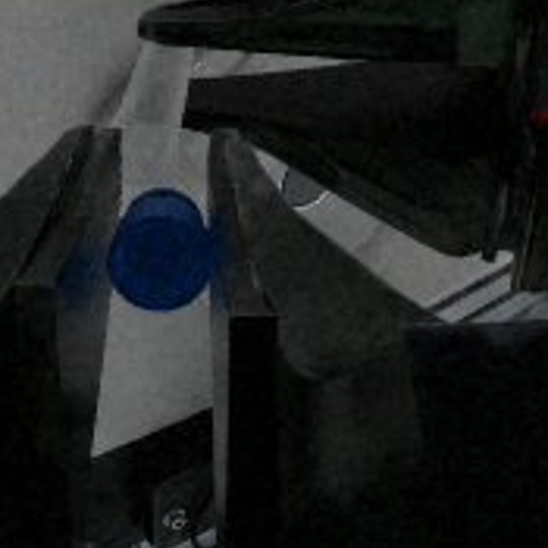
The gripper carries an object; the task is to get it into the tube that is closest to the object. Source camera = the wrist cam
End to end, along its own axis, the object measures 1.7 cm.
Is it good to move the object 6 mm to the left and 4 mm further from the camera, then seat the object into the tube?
No. Tilt the object's rear end 8° further from the camera, pivoting on its leading end. Then make that move, and slide it straight in.
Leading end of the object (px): (163, 222)
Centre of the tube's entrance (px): (139, 154)
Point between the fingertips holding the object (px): (164, 96)
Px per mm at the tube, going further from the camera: 5.4
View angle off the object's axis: 19°
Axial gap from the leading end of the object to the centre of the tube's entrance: 31 mm
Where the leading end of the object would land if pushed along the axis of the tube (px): (179, 139)
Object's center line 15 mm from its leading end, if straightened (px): (153, 274)
